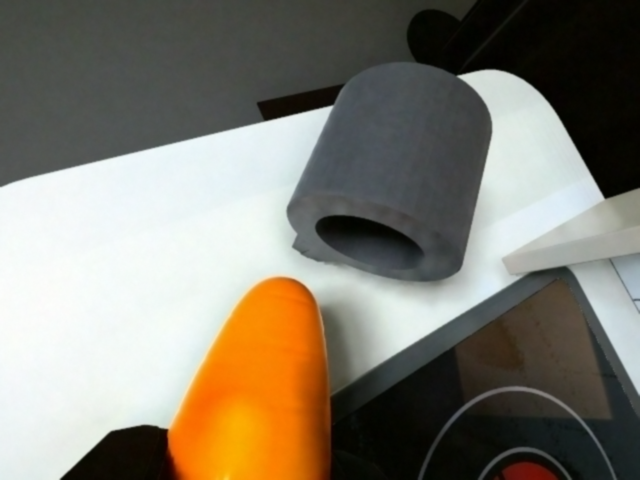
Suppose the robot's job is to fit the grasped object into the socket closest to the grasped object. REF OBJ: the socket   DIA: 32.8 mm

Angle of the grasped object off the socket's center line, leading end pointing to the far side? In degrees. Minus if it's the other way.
+3
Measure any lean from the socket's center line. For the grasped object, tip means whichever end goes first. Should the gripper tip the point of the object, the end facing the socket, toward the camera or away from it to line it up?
Toward the camera
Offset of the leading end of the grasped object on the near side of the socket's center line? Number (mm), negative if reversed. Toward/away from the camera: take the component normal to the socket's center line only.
+1.0
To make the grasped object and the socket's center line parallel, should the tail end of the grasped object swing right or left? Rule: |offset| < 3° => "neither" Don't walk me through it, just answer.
Left
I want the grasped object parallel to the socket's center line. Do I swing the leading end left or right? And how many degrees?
10° right
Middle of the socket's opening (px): [367, 245]
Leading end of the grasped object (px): [287, 278]
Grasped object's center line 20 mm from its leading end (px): [270, 355]
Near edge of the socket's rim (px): [382, 223]
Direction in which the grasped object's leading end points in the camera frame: [0.17, -0.91, 0.39]
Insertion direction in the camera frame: [0.35, -0.87, 0.34]
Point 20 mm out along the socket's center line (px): [345, 310]
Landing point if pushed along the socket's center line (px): [311, 222]
